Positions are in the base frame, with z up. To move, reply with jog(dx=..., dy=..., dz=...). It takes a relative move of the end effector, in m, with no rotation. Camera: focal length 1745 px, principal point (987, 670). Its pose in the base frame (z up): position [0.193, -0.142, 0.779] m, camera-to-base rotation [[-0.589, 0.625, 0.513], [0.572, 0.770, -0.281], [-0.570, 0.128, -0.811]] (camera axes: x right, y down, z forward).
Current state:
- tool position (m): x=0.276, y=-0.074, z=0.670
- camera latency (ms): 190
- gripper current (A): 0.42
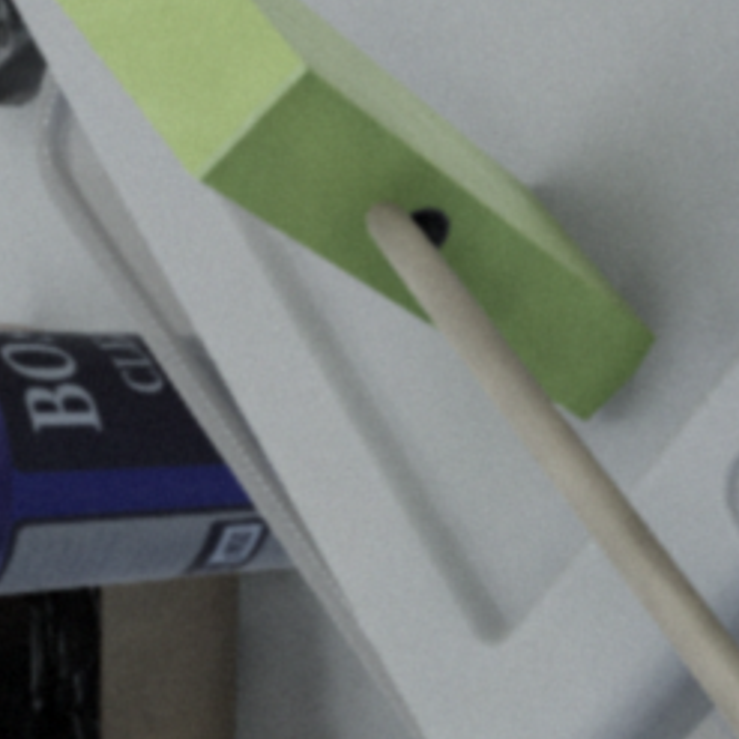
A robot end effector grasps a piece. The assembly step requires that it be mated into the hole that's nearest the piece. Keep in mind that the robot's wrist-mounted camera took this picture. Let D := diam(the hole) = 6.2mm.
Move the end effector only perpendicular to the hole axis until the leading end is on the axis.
jog(dx=0.003, dy=0.000, dz=-0.007)
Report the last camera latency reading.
190 ms
